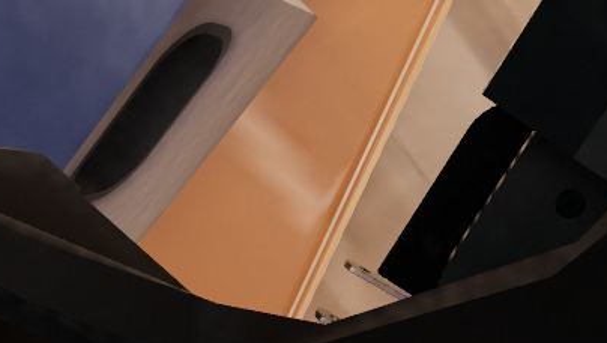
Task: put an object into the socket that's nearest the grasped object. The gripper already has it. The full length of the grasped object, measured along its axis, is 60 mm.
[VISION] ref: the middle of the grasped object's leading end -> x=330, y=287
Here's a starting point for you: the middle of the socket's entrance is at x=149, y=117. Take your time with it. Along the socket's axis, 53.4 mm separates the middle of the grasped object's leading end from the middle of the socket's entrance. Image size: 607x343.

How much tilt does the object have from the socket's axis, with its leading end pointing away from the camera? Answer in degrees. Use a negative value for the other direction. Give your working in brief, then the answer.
If it were straight, the object would be seen about 91° from end-on
It's seen about 97° from end-on
Its rear end leans 97 - 91 = 6° away from the camera, so its leading end points towards the camera
Answer: -6
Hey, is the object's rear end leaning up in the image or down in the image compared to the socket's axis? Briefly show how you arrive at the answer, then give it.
Leading end at x=330, y=287
10 mm back along its center line: x=369, y=309
If it were straight, that would be at x=365, y=317
The difference has a component of 9.2 px up in the image
At about 4.56 px/mm, that's 9.2 / 4.56 = 2.0 mm
Its rear end leans asin(2.0 / 10) = 12° that way, so its leading end points down in the image
Answer: Up
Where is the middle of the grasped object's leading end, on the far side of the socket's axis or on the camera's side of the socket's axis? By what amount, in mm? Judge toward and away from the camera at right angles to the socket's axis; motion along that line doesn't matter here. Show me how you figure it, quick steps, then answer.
Leading end at x=330, y=287, socket at x=149, y=117
Gap along the axis ≈ 53.4 mm
Pushed straight in, it lands at x=141, y=122
Its miss has a component of 2.4 px towards the camera
Scale that way ≈ 1.43 px/mm
Offset = 2.4 / 1.43 = 1.7 mm
Answer: Camera's side, 1.7 mm
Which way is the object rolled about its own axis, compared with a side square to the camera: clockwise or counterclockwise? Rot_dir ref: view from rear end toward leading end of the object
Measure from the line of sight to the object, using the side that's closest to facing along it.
Counterclockwise
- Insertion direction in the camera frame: [-0.75, -0.66, -0.08]
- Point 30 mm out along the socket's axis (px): x=255, y=209
